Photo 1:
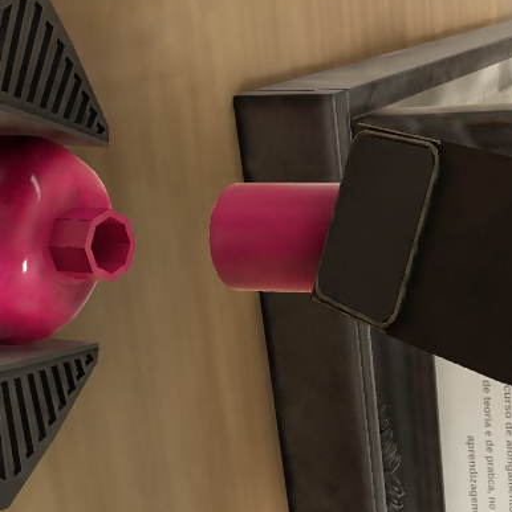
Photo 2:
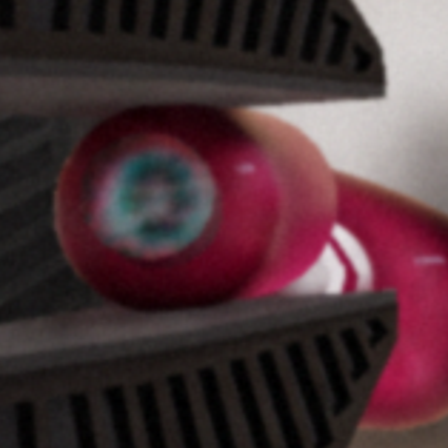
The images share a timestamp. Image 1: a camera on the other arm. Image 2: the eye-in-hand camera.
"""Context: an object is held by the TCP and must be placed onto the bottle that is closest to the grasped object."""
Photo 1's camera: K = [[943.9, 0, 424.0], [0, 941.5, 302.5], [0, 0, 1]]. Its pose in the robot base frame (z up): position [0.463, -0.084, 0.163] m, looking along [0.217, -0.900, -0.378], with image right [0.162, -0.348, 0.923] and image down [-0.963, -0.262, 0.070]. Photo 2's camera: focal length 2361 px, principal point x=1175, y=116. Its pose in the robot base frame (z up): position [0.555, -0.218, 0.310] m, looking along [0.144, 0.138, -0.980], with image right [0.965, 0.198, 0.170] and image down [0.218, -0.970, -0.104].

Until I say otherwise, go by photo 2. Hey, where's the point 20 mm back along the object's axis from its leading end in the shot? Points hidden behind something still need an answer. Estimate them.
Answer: x=198, y=206

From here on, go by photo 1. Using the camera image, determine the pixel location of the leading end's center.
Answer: x=234, y=237

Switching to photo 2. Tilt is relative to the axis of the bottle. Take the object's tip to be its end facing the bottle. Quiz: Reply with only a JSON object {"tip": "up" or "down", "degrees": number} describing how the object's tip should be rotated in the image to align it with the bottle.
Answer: {"tip": "down", "degrees": 4}

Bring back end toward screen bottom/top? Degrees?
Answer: Toward screen top, 4°

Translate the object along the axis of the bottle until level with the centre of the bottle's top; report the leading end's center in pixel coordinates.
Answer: x=302, y=223

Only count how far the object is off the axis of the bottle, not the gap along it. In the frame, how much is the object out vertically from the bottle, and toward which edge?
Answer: 6.3 mm, toward the top edge

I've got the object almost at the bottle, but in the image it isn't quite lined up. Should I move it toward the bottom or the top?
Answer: bottom

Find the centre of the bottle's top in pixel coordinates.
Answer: x=279, y=281

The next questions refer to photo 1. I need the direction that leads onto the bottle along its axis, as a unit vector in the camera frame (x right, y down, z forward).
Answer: [-0.92, -0.07, 0.38]

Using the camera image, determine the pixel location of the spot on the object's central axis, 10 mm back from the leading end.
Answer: x=289, y=237

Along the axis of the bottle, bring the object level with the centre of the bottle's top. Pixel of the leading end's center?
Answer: x=88, y=229

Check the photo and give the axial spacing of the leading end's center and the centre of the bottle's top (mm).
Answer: 31.1

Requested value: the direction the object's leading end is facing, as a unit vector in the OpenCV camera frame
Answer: [-0.95, -0.03, 0.30]

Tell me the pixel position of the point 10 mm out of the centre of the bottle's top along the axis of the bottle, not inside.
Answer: x=154, y=247

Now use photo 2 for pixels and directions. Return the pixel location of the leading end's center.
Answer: x=239, y=203

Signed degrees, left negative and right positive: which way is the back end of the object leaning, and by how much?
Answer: +2°

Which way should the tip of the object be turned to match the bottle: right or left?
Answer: Right

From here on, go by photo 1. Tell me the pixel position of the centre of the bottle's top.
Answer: x=111, y=245
